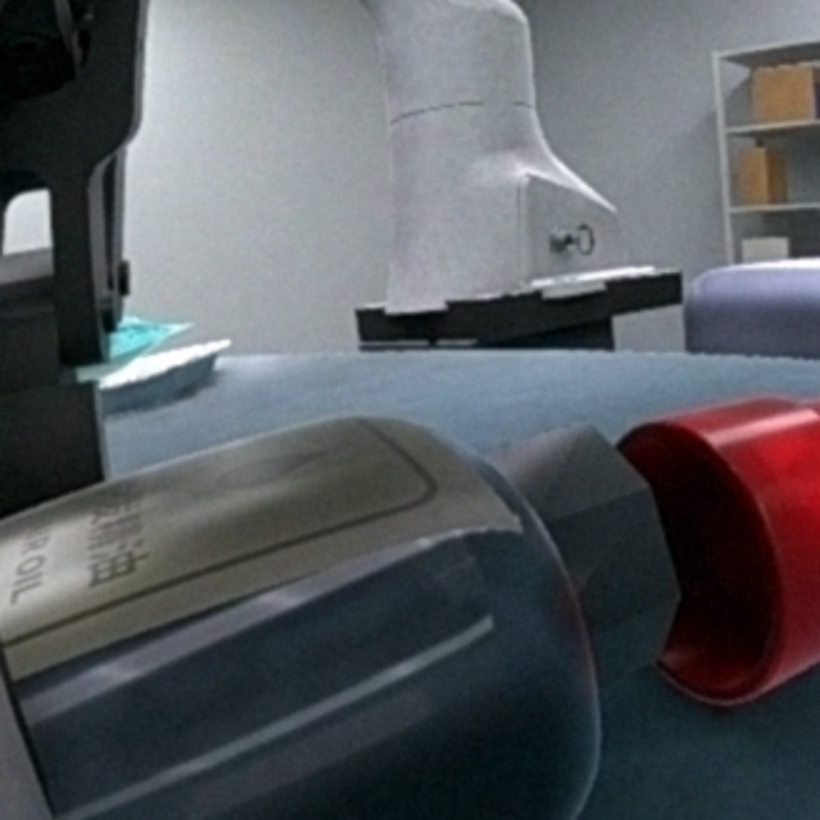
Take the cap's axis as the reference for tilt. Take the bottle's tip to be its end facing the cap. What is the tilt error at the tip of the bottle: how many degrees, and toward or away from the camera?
2° toward the camera
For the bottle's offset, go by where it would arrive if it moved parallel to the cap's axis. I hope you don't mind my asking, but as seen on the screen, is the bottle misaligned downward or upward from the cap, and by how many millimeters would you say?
Upward, 5.1 mm
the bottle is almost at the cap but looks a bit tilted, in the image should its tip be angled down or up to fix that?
its tip should be angled down.
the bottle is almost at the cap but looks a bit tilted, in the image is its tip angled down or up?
its tip is angled up.
